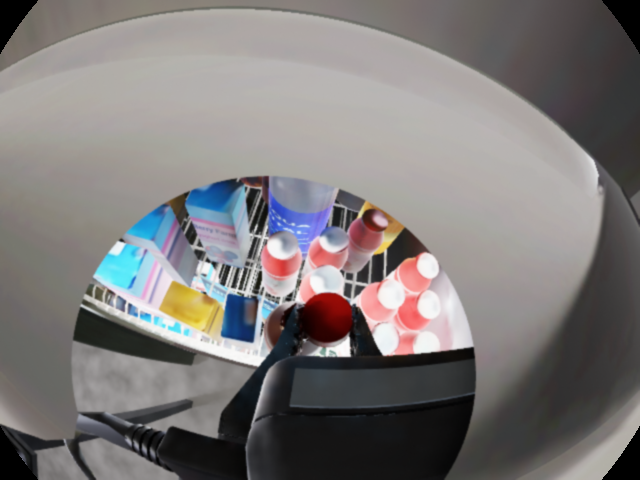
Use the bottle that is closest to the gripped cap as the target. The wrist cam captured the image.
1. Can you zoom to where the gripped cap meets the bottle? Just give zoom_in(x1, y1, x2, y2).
zoom_in(270, 260, 400, 390)
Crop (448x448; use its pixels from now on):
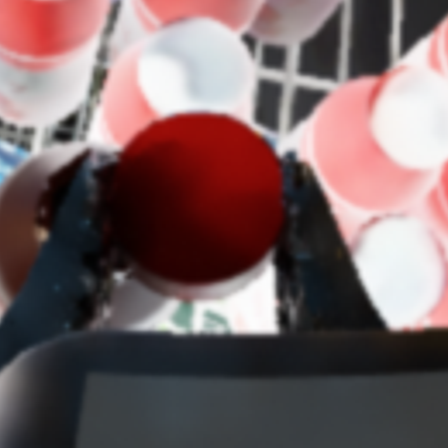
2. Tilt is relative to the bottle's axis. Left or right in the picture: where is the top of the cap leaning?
Left
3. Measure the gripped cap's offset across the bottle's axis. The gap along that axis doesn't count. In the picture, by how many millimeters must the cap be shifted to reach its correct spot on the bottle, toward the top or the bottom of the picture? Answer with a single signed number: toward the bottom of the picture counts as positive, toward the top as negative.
-3.3 mm
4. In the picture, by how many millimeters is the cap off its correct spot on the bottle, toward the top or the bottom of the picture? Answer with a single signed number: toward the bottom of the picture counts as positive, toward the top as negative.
+3.3 mm
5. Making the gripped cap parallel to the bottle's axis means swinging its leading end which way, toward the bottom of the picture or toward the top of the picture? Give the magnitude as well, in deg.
0 deg
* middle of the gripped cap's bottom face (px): (196, 214)
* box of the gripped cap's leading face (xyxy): [108, 130, 285, 302]
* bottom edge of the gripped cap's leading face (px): (197, 302)
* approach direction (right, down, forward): [-0.17, 0.49, 0.85]
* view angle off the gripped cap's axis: 11 deg
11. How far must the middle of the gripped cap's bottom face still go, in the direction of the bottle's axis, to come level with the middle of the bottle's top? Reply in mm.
Can't tell exactly when looking along the axis: about 8 to 26 mm. A side view would help.
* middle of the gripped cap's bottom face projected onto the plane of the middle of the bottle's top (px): (182, 228)
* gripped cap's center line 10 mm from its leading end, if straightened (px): (209, 203)
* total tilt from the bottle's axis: 11 deg
